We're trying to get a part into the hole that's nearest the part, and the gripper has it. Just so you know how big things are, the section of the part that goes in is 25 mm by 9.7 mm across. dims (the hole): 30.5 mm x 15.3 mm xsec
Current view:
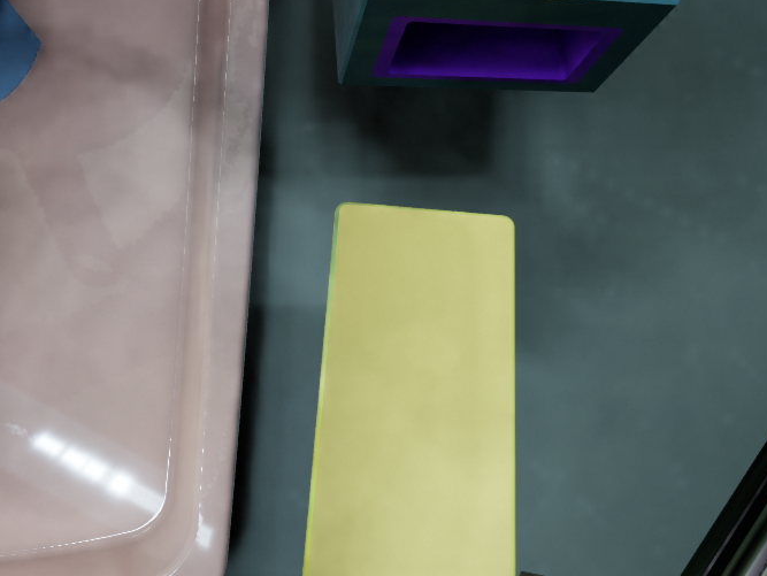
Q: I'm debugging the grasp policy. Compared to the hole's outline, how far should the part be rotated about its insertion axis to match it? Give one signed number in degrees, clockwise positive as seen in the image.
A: 6.9°
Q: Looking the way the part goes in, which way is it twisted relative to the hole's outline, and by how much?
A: Counterclockwise, 6.9°
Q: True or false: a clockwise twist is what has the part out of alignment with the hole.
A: False
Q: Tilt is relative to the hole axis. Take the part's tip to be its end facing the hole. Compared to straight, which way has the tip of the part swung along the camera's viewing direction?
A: Away from the camera
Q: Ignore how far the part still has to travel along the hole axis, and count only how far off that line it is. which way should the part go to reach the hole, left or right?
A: right
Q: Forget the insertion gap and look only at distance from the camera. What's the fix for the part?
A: Move it away from the camera.
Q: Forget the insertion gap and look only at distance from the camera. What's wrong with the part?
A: Too close to the camera.
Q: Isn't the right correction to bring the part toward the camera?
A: No
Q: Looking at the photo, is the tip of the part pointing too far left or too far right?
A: It's pointing too far right.
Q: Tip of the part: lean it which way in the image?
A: Left
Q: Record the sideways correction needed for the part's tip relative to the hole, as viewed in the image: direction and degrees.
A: Left, 6.8°
